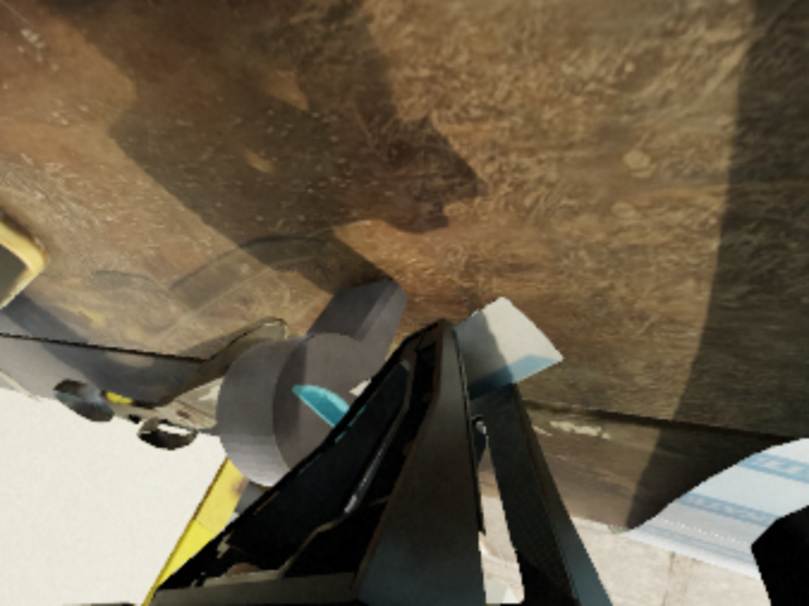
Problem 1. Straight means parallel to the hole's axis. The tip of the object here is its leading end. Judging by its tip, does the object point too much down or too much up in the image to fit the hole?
down
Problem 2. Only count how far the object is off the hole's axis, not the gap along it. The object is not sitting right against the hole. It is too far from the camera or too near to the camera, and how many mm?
Too far from the camera, by 8.7 mm.
